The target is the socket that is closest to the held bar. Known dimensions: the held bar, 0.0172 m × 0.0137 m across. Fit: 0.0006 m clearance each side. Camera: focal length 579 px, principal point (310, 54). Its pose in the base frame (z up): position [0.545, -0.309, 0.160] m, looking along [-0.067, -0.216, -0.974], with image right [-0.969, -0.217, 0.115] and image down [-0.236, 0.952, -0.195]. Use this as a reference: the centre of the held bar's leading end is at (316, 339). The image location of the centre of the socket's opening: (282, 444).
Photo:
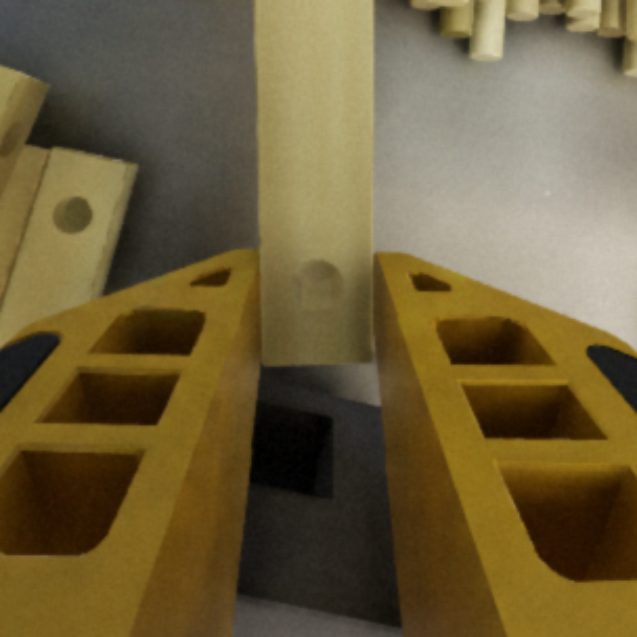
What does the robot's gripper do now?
Swing the held bar's back end 17° right and 8° towards the camera, pivoting on its leading end. Roll it 2° clockwise, as seen from its back end. Shift the held bar 2.7 mm towards the camera. Then slide it straight in.
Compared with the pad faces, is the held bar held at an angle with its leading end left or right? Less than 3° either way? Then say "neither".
neither
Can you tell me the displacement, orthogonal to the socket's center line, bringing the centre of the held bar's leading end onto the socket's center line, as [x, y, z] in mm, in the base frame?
[0.6, 1.4, 2.2]
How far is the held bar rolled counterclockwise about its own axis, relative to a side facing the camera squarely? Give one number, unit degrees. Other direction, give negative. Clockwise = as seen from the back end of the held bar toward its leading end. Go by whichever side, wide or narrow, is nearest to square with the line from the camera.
2
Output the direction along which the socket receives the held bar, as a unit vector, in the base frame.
[0.00, 0.86, -0.52]
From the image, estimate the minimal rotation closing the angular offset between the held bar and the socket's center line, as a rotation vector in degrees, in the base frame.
[-11, -8, -13]
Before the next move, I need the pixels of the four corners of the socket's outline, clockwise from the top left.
(237, 395), (333, 417), (332, 500), (222, 476)
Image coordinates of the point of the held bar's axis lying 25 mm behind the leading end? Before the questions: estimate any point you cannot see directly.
(314, 195)
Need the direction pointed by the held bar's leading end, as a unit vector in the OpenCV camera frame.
[0.01, 0.99, 0.13]
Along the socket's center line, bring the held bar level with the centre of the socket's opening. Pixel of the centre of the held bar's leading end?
(286, 431)
